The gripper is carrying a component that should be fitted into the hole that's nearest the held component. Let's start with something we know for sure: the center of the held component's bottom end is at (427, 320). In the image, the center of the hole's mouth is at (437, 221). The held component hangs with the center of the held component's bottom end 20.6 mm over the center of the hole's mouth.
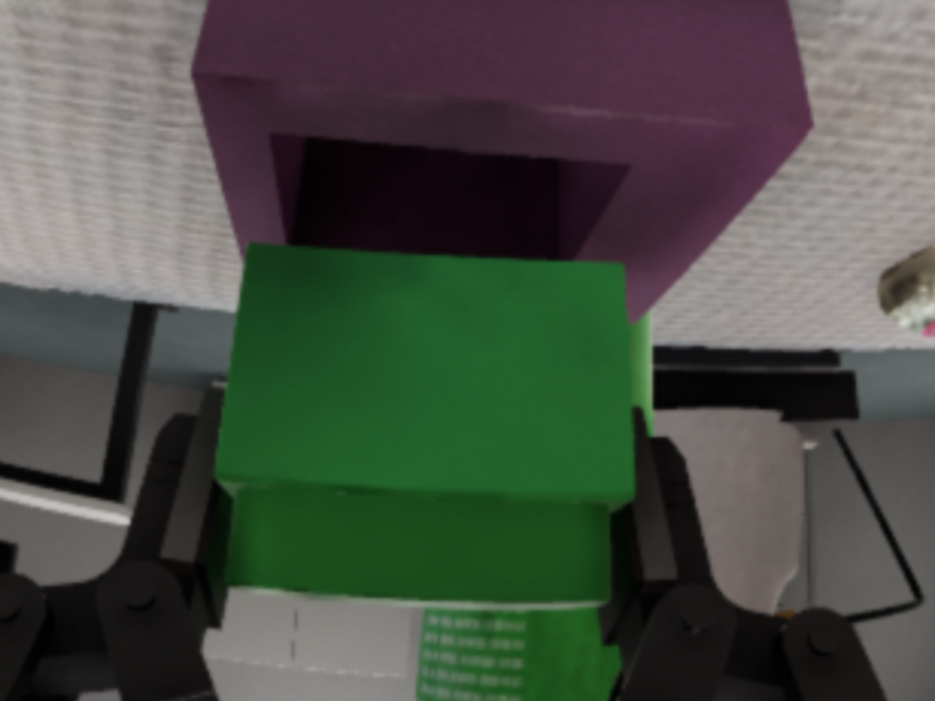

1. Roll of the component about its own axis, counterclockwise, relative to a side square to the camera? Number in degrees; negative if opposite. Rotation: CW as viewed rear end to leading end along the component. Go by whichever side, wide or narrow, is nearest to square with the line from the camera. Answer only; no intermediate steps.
-2
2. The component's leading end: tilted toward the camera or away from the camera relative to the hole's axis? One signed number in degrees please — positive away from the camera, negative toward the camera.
+3
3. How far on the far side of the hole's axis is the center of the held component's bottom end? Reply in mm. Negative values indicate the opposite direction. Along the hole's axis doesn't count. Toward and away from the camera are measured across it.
-0.2
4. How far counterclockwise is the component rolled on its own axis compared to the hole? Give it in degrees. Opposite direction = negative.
+2
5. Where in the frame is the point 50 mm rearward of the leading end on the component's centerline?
(413, 587)
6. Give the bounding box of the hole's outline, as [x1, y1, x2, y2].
[268, 132, 633, 283]
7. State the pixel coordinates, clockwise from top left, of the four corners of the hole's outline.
(268, 132), (633, 164), (559, 283), (288, 260)
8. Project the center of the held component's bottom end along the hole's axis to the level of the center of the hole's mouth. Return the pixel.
(433, 220)
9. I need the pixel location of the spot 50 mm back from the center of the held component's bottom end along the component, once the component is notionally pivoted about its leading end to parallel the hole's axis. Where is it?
(407, 587)
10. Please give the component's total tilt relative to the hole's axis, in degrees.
3°
